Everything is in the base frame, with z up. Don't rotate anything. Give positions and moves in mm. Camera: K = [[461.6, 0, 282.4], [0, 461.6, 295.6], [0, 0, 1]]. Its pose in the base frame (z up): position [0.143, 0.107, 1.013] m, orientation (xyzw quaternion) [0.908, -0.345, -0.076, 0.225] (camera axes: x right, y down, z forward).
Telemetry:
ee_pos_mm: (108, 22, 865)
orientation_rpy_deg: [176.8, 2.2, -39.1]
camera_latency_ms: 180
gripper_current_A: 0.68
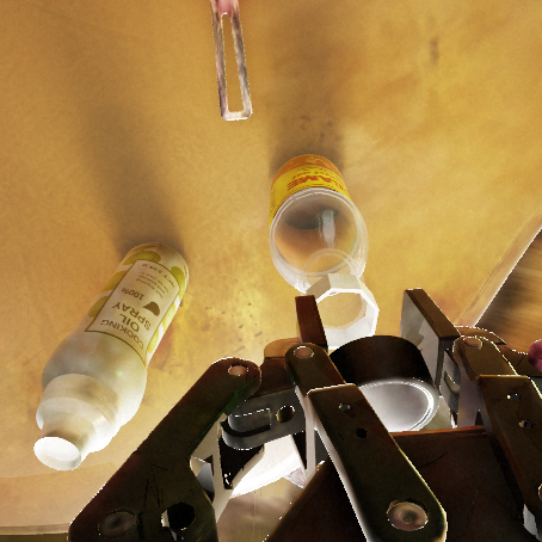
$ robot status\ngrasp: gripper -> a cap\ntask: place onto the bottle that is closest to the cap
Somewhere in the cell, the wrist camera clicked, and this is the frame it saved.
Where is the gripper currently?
(108, 22, 865)

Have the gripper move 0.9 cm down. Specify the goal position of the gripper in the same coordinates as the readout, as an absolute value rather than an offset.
(108, 22, 856)

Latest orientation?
[176.8, 2.2, -39.1]

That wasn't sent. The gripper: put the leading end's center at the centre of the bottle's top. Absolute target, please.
(104, 24, 829)
